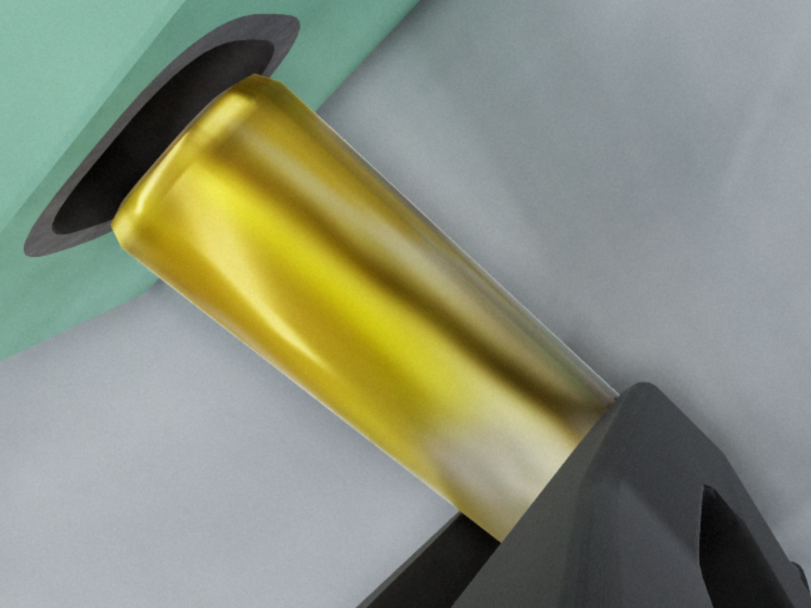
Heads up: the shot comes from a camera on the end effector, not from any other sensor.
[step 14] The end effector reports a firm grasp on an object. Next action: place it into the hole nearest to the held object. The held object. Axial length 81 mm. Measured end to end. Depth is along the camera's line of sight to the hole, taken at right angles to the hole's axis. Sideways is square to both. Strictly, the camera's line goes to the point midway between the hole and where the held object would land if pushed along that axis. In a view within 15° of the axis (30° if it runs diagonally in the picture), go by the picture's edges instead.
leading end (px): (177, 146)
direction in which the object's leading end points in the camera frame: [-0.68, -0.66, -0.32]
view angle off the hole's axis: 72 degrees
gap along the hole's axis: 1 mm
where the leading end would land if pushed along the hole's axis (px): (169, 137)
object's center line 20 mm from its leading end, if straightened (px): (335, 315)
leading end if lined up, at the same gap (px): (174, 148)

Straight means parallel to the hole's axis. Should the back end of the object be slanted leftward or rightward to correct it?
It should be slanted leftward.

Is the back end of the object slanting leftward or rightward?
It slants rightward.

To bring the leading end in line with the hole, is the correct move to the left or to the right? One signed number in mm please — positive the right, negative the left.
0

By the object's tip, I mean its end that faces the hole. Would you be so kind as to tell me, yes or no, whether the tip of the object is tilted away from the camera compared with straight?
No

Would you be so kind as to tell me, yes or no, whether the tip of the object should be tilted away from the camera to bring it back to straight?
Yes
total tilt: 13 degrees
